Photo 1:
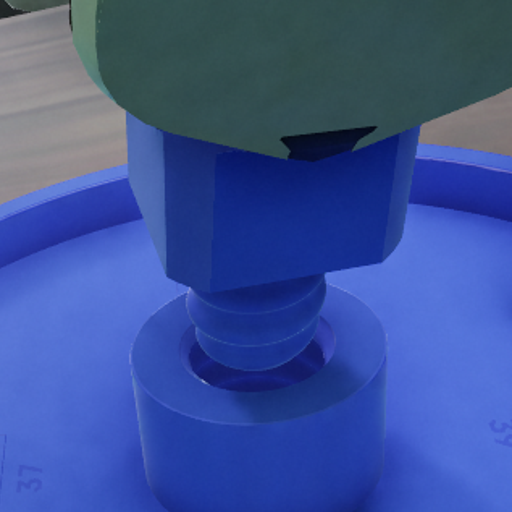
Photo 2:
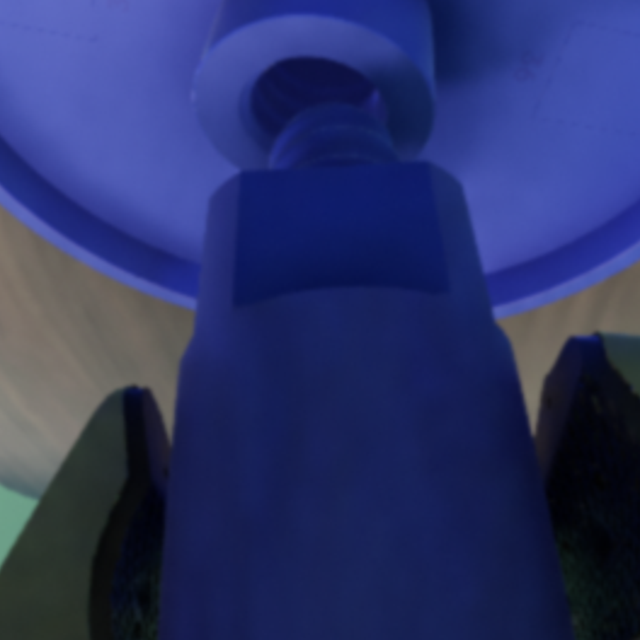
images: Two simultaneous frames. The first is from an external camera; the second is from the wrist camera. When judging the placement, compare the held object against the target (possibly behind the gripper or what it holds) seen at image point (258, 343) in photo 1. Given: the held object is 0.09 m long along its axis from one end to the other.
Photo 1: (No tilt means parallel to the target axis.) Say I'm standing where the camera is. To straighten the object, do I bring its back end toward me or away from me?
Away

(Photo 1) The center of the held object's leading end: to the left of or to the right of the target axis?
left

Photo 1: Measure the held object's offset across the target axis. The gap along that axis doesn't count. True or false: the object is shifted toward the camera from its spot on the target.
True

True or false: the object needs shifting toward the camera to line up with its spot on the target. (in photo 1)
False

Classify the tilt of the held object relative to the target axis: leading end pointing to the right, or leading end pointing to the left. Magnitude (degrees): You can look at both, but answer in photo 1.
left, 5 degrees

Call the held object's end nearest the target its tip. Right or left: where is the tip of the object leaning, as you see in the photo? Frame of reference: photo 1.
left
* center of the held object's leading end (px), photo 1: [250, 340]
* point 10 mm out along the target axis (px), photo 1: [255, 294]
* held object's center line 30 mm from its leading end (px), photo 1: [258, 186]
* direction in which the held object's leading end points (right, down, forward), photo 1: [0.07, 0.68, 0.73]
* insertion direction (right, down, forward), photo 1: [0.15, 0.74, 0.65]
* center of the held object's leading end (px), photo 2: [332, 138]
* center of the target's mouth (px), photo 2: [312, 113]
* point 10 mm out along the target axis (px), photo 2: [306, 153]
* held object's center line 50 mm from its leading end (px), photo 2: [347, 391]
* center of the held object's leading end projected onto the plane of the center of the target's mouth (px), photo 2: [334, 123]
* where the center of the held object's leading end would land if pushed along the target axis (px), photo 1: [251, 359]

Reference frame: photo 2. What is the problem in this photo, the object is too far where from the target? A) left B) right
B

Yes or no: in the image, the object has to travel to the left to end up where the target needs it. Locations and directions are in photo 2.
Yes
